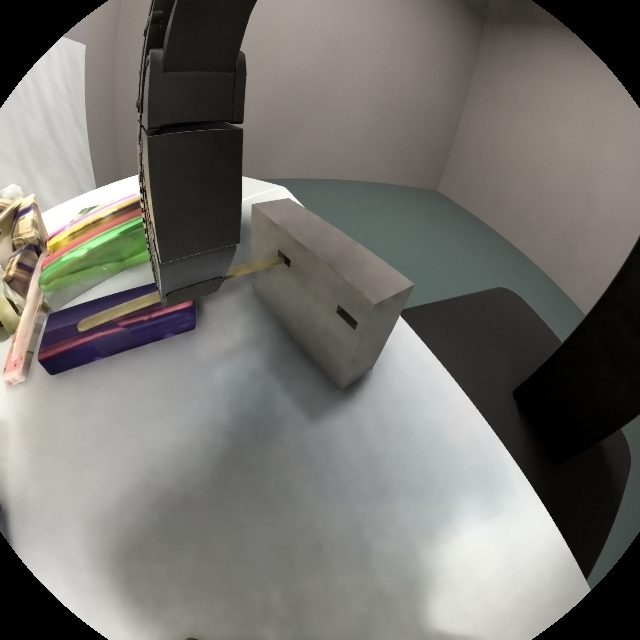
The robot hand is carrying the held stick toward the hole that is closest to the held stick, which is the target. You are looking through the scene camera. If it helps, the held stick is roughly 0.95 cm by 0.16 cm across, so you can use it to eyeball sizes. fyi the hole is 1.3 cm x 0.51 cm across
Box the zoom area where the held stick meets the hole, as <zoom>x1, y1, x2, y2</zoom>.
<zoom>210, 210, 310, 310</zoom>
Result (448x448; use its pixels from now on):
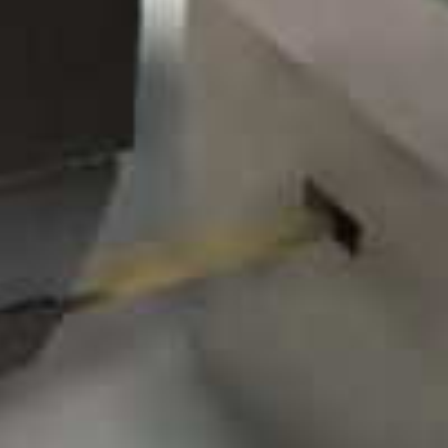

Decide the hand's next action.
Swing the held stick's rear end 2.0° down in the image, pivoting on its leading end. Turn it 15.8° clockwise, as seen from its rear end. Then push it straight in.
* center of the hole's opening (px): (331, 216)
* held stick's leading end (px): (325, 218)
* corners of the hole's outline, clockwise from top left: (305, 174), (361, 225), (358, 260), (302, 208)
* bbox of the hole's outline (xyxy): [302, 174, 361, 260]
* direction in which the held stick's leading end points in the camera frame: [0.78, -0.33, 0.54]
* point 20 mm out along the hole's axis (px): (184, 262)
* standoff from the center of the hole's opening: 1 mm
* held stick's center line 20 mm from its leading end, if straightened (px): (177, 264)
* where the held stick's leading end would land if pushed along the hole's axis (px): (331, 216)
